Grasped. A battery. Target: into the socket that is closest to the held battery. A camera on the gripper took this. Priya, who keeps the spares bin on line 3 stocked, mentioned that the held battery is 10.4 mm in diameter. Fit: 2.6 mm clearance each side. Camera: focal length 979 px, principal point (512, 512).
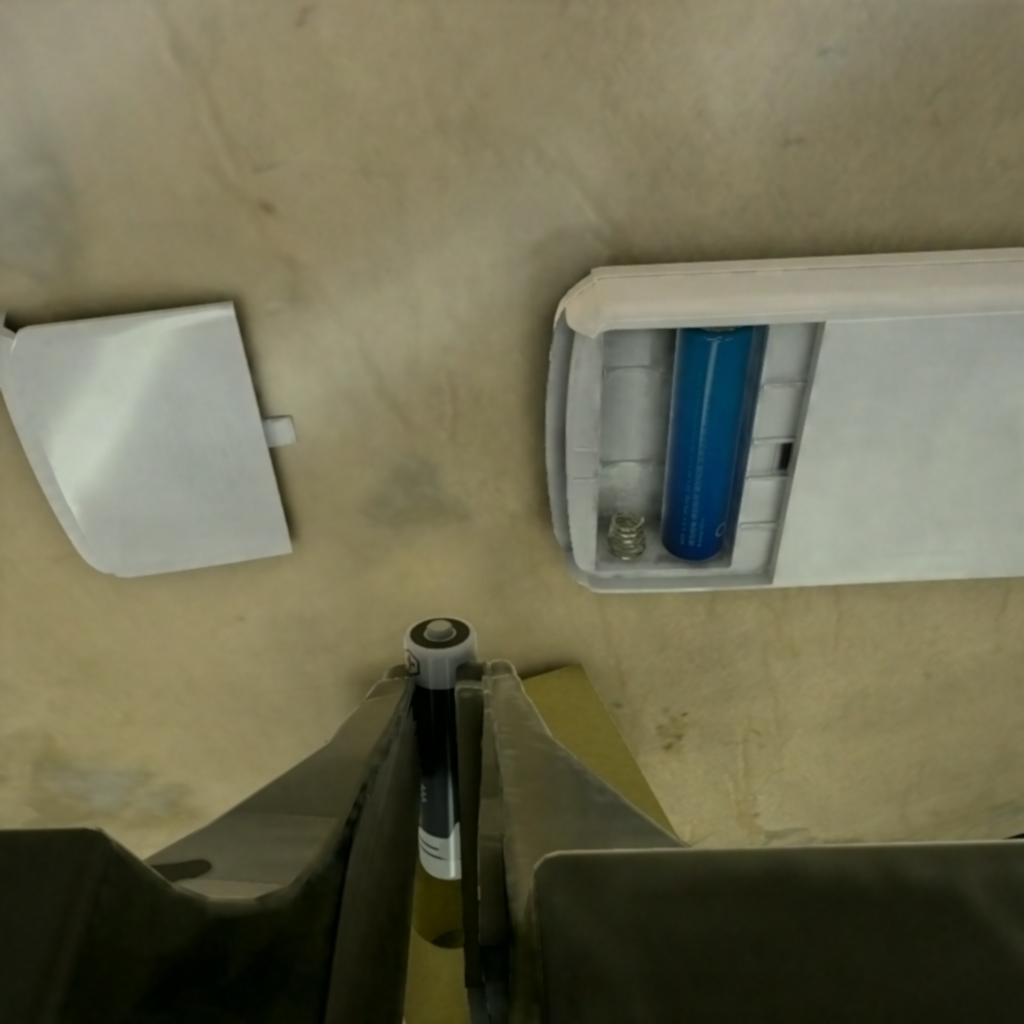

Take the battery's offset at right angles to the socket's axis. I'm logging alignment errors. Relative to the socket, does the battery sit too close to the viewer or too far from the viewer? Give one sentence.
It sits too far from the viewer.
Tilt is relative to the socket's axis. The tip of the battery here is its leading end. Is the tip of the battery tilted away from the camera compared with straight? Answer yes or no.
no
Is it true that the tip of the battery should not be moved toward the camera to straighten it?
Yes
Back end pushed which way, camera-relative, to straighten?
Toward the camera.
